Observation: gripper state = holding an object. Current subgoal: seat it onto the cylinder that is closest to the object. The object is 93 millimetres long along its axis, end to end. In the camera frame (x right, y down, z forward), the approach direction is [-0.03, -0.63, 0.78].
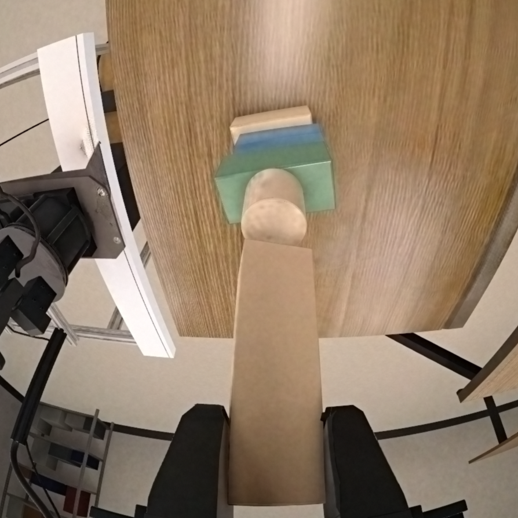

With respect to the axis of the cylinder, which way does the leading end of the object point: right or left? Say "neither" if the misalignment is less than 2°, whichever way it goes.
neither
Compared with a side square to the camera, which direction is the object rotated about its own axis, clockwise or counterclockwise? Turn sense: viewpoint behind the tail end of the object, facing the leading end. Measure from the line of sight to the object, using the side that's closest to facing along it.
clockwise
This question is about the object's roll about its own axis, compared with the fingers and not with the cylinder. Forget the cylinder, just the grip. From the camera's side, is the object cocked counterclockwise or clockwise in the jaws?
clockwise
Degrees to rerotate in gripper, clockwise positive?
-12.6°
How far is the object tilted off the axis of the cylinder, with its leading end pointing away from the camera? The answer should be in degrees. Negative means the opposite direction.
-6.0
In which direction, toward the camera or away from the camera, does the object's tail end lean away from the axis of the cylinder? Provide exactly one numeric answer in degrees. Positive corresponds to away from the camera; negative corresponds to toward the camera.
6.0
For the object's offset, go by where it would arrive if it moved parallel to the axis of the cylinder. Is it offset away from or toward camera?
Away
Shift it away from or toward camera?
Toward
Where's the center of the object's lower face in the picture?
(274, 258)
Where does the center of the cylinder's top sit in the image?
(274, 228)
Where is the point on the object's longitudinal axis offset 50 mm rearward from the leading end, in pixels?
(275, 372)
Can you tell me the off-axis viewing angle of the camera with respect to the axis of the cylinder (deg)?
34.9°
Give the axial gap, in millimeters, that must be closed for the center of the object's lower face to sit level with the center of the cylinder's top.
13 mm
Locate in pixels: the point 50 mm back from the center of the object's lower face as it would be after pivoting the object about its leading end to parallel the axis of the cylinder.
(274, 365)
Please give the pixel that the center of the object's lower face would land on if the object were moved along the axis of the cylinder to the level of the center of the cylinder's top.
(274, 240)
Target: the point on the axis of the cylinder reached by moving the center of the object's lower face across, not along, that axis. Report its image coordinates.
(273, 246)
